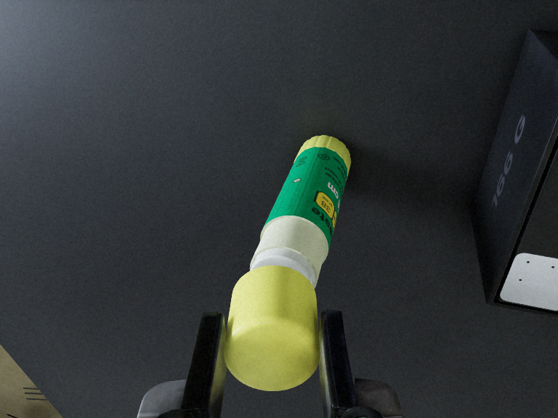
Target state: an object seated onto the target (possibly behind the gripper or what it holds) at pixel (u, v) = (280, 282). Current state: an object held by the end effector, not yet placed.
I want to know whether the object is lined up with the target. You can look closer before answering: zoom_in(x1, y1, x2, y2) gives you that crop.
zoom_in(180, 220, 370, 410)
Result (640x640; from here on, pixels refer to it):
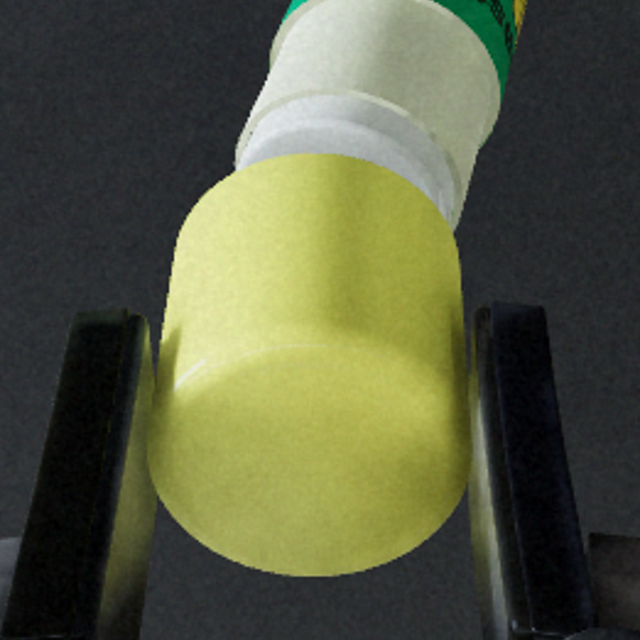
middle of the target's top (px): (337, 211)
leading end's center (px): (316, 270)
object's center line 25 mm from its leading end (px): (310, 434)
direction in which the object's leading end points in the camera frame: [0.02, -0.46, 0.89]
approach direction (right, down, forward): [0.23, -0.51, 0.83]
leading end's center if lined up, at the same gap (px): (316, 269)
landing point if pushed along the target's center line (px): (337, 211)
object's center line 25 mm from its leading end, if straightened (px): (253, 444)
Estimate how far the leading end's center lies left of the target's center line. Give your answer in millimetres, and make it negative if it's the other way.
-0.1
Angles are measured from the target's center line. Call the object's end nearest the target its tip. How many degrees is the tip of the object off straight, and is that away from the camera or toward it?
7.9°, away from the camera
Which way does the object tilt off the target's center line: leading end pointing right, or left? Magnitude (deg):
left, 10.8°
